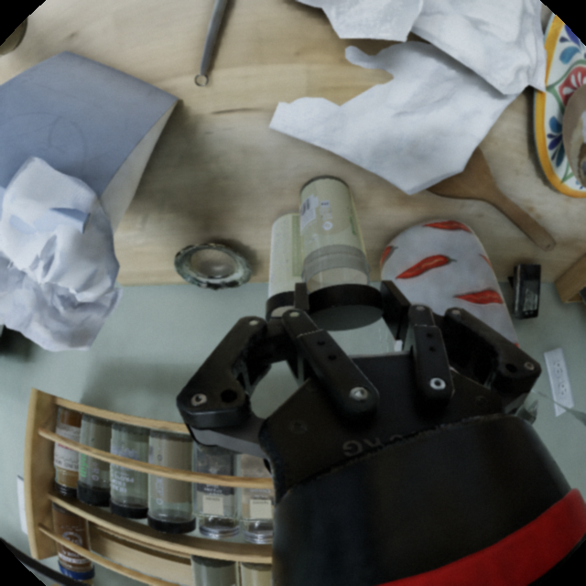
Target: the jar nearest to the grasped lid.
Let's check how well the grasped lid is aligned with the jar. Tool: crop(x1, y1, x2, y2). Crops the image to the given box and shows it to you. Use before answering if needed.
crop(270, 220, 420, 370)
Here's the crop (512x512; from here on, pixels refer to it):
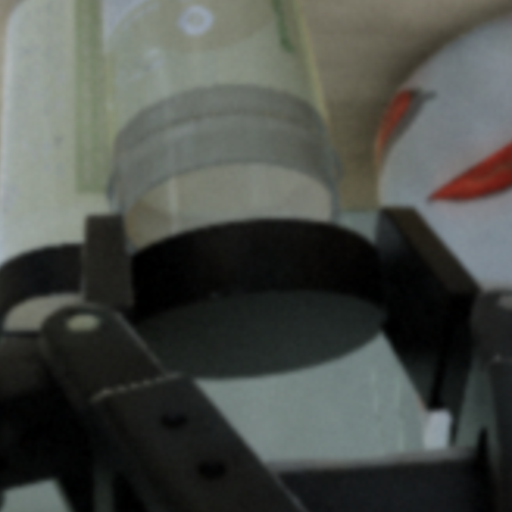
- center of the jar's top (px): [229, 224]

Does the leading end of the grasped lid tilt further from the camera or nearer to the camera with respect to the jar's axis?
nearer

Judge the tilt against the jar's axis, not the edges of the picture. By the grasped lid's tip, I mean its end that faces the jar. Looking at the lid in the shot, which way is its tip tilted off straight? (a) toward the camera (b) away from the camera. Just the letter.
a
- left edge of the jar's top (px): [115, 238]
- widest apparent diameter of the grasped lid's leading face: 269 px
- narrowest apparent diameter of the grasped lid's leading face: 104 px
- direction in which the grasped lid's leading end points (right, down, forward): [-0.03, -0.91, 0.42]
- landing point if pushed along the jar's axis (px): [237, 213]
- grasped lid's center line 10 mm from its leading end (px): [250, 327]
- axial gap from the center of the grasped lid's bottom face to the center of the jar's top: 15 mm
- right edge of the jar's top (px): [343, 211]
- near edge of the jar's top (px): [220, 158]

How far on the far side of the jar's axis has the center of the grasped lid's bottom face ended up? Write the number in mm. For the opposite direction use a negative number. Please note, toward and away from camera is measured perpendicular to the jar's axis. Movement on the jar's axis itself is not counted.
-4
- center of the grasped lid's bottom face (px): [245, 278]
